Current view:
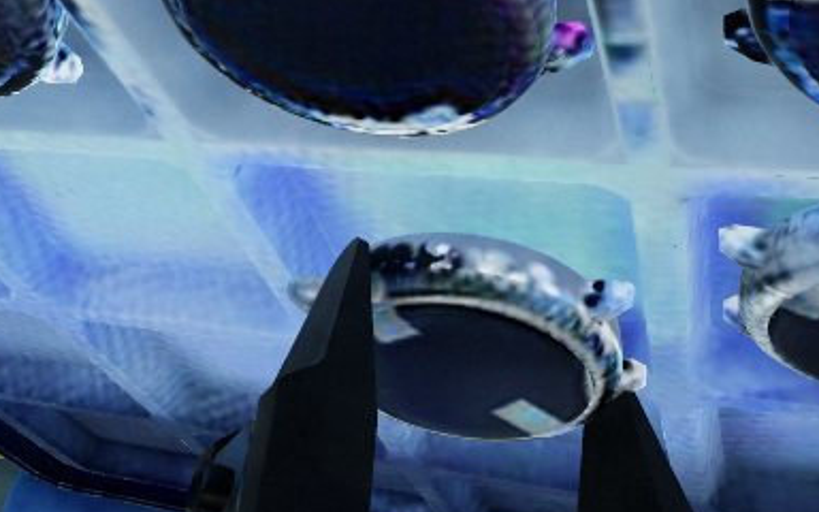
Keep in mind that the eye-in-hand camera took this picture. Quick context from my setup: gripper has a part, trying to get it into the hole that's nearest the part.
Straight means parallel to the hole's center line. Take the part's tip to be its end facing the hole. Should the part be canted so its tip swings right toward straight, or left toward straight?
Right

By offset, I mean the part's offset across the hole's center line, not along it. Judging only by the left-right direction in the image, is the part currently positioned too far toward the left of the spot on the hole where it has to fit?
No

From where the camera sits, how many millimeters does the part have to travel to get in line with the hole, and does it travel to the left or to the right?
3.5 mm, to the left

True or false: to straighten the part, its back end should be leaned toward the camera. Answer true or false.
false
